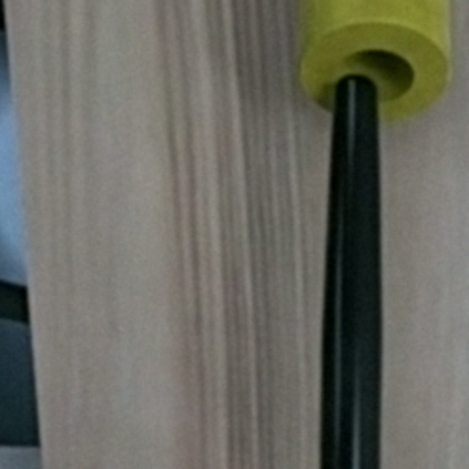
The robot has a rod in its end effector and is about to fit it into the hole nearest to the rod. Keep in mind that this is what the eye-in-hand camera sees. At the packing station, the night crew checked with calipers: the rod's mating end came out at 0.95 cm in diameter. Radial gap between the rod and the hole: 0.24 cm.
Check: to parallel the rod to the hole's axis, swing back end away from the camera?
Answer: no
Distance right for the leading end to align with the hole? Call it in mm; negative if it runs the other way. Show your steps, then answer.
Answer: Leading end at (356, 78), hole at (374, 77)
Gap along the axis ≈ 0.3 mm
Pushed straight in, it lands at (356, 77)
Its miss has a component of 18.2 px left
Scale that way ≈ 5.62 px/mm
Offset = 18.2 / 5.62 = 3.2 mm
Answer: 3.2
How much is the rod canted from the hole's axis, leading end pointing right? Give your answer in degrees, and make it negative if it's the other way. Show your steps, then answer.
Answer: Leading end at (356, 78)
50 mm back along its center line: (351, 360)
If it were straight, that would be at (356, 351)
The difference has a component of 5.7 px left
At about 5.81 px/mm, that's 5.7 / 5.81 = 1.0 mm
Its back end leans asin(1.0 / 50) = 1° that way, so its leading end points right
Answer: 1
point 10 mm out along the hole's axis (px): (374, 128)
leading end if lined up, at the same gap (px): (374, 79)
